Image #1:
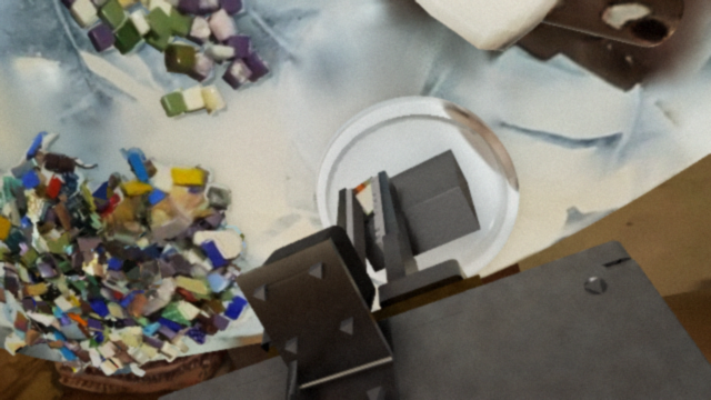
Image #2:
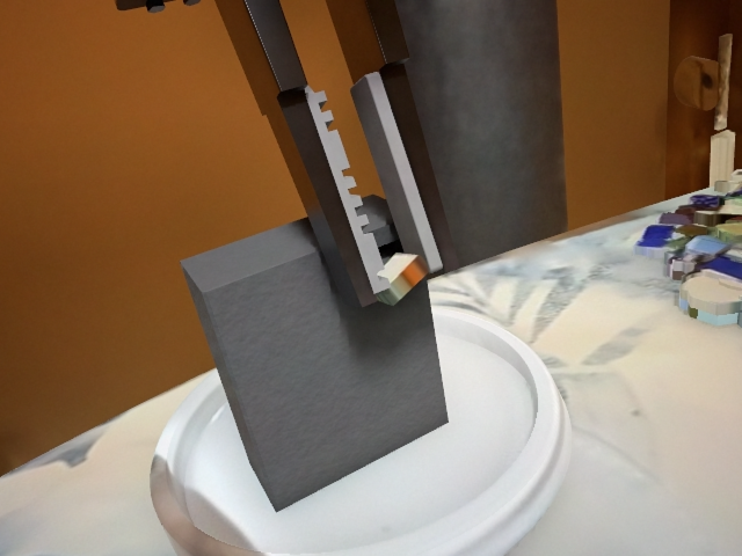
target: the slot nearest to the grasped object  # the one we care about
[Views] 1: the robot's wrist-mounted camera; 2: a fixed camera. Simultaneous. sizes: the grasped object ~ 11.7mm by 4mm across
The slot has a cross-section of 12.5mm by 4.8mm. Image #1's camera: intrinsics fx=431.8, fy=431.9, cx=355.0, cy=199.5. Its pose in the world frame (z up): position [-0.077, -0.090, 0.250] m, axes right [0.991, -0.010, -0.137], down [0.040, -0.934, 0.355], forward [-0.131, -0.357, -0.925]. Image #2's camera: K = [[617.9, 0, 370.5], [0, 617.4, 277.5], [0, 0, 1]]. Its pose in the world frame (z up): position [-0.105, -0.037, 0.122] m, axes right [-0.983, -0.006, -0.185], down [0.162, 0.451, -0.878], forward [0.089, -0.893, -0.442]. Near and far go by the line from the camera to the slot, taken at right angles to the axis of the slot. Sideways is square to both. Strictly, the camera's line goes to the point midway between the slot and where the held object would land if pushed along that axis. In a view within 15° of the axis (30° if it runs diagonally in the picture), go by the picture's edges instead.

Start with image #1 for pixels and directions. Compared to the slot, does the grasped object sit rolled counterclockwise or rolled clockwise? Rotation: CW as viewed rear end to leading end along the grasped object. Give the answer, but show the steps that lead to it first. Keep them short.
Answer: Across its leading end, its midline runs from x=365, y=213 to x=386, y=200
Matched to the slot, that would run from x=364, y=211 to x=387, y=202
So it's rolled about 23° counterclockwise
So: counterclockwise

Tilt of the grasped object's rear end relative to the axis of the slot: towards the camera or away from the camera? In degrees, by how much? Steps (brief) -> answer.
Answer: Leading end at x=375, y=206
10 mm back along its center line: x=367, y=191
If it were straight, that would be at x=366, y=189
The difference has a component of 1.5 px towards the camera
At about 0.52 px/mm, that's 1.5 / 0.52 = 2.9 mm
Its rear end leans asin(2.9 / 10) = 17° that way, so its leading end points away from the camera
So: towards, 17 degrees

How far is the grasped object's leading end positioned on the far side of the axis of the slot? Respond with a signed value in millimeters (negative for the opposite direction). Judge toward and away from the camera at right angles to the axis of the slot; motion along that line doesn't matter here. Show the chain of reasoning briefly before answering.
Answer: Image #1: leading end at x=375, y=206, slot at x=375, y=218
Image #2: leading end at x=383, y=275, slot at x=381, y=255
Let g be the gap along the axis, d the offset away from image #1's camera, and s the offset to the right in image #1
s ≈ 3.0 mm
In image #1 it looks 4.5 mm out along the axis: 0.95 g + 0.31 d = 4.5
In image #2 it looks 2.8 mm out along the axis: 0.56 g + 0.74 d - 0.37 s = 2.8
Solving: g = 4.0 mm, d = 2.3 mm
So: 2.3

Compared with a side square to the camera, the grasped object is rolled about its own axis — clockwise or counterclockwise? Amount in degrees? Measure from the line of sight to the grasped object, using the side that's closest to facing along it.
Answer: counterclockwise, 7 degrees

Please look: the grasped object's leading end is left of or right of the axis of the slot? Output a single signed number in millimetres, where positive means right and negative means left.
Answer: 3.0

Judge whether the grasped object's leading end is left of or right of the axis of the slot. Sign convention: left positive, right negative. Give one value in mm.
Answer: -3.0

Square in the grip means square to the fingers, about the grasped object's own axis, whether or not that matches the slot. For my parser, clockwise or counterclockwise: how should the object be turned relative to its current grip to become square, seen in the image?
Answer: clockwise
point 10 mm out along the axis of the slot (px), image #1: x=365, y=200
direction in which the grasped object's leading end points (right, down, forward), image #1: [0.44, 0.73, 0.52]
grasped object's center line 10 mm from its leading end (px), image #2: x=399, y=278
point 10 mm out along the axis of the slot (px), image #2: x=403, y=268
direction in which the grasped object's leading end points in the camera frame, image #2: [-0.33, -0.08, 0.94]
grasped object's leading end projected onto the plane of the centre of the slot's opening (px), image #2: x=375, y=270
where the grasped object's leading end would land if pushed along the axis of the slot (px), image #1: x=379, y=213
